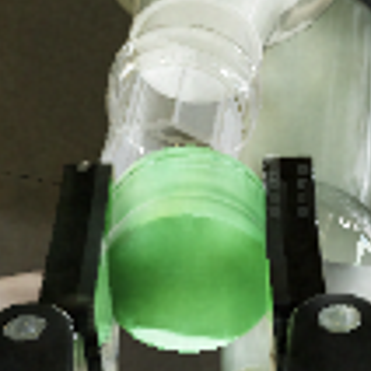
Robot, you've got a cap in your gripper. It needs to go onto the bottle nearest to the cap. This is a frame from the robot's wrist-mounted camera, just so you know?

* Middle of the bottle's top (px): (167, 170)
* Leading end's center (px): (188, 215)
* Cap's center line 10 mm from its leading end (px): (188, 255)
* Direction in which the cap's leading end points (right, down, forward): [0.01, -0.60, 0.80]
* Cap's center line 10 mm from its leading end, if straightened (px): (179, 261)
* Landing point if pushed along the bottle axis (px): (191, 199)

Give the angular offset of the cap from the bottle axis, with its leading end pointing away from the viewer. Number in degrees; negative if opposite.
9

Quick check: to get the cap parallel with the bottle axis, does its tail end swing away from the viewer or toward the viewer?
Away

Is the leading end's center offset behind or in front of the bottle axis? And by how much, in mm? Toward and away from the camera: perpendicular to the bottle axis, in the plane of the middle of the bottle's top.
5 mm behind

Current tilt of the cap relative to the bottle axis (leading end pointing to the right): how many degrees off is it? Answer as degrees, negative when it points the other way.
-6

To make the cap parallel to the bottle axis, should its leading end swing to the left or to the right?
Right
